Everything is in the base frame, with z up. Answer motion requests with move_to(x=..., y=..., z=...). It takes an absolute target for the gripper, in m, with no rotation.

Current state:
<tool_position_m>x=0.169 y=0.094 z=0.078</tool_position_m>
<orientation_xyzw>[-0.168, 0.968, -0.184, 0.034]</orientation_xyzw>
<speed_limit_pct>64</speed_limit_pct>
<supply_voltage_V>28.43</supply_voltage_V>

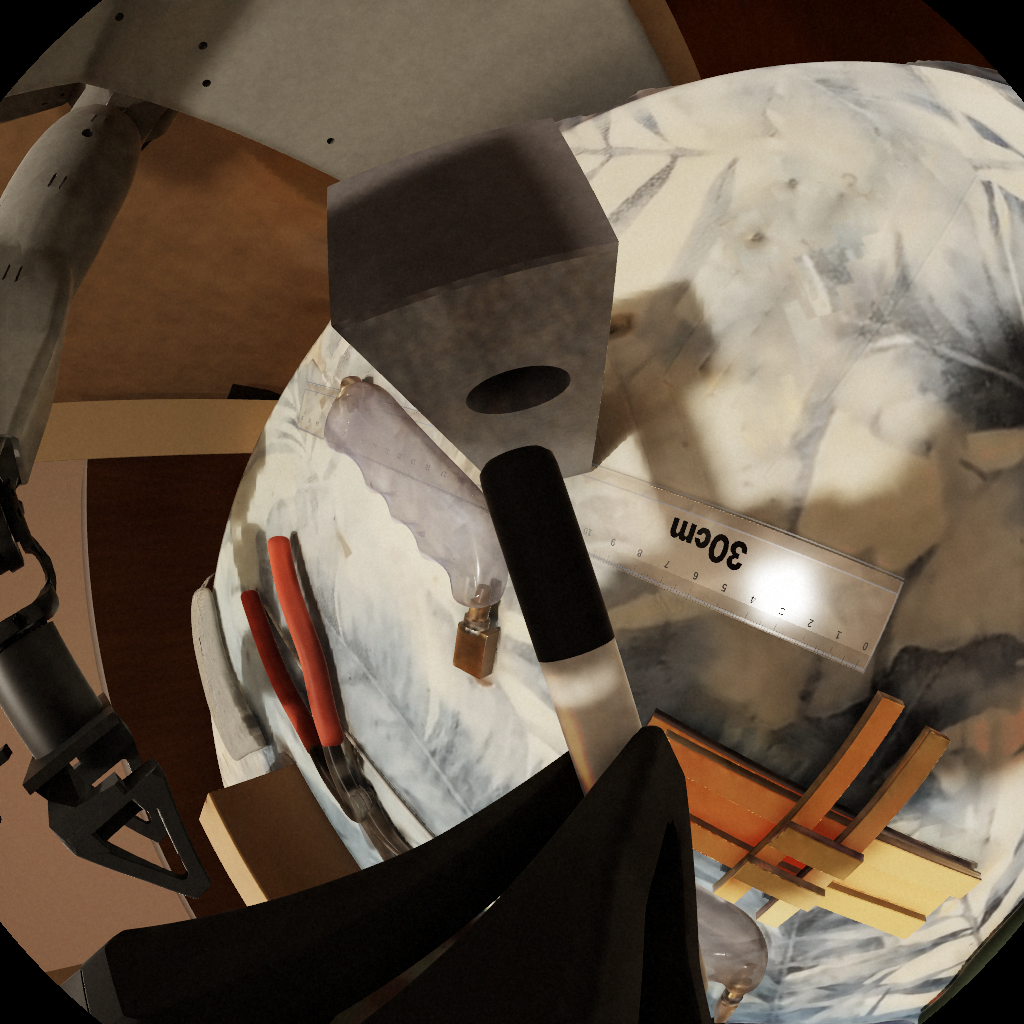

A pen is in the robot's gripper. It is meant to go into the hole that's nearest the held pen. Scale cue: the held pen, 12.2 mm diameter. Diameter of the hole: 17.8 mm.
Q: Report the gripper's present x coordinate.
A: 0.169 m
